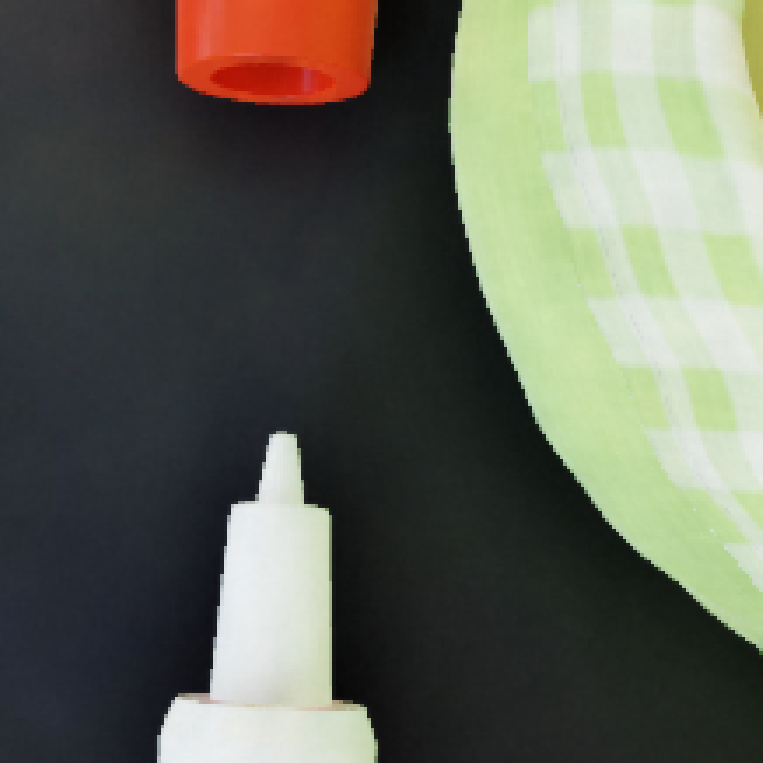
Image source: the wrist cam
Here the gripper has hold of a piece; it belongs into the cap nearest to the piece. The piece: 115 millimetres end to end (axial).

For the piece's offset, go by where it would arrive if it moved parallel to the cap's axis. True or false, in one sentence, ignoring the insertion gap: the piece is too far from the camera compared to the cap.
False, it is not too far from the camera.

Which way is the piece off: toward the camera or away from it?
Toward the camera, 2.4 mm.

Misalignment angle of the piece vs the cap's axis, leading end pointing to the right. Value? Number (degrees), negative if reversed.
0

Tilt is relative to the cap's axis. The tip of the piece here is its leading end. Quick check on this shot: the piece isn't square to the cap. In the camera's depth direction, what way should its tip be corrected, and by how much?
Toward the camera, 7°

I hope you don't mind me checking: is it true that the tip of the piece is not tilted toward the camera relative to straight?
Yes

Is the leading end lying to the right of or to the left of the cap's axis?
right

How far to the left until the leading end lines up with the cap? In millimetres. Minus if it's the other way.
2.3

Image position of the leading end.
[284, 434]

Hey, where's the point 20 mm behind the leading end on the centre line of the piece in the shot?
[272, 675]

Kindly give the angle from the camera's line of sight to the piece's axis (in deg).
82°

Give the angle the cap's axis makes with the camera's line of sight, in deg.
74°

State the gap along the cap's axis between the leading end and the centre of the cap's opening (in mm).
30.8 mm

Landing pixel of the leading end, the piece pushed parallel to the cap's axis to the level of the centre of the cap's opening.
[301, 74]
